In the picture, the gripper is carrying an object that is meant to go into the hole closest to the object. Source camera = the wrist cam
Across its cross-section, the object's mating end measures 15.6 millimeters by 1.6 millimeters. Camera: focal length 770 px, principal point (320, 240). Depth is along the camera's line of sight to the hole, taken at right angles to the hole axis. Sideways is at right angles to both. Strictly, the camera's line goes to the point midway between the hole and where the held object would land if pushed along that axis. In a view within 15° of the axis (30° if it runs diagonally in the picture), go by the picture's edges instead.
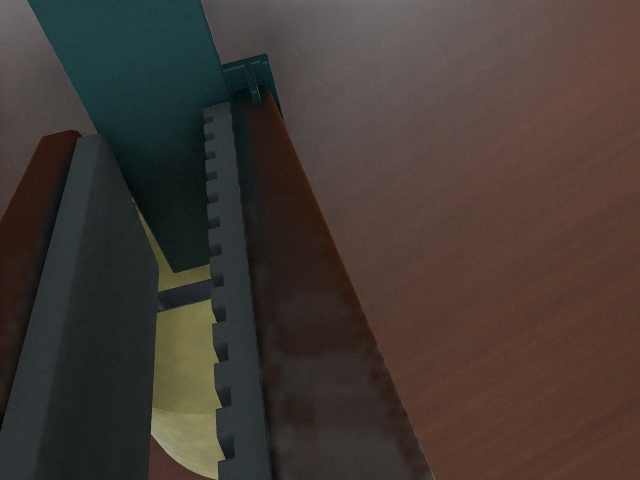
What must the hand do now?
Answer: Tilt the object's rear end 6 degrees nearer to the camera, pivoting on its leading end. Move the object 3.8 mm to the left and 3.3 mm further from the camera. Then slide it straight in.

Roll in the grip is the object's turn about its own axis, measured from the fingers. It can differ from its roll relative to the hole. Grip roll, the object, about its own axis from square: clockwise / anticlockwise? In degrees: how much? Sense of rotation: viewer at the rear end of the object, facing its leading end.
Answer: anticlockwise, 1 degree
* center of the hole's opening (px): (210, 289)
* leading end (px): (225, 256)
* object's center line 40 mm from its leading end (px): (131, 33)
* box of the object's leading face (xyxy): [171, 238, 279, 275]
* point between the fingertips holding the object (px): (180, 200)
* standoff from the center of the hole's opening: 12.5 mm
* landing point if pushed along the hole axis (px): (239, 297)
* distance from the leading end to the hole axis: 5.0 mm
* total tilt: 6 degrees
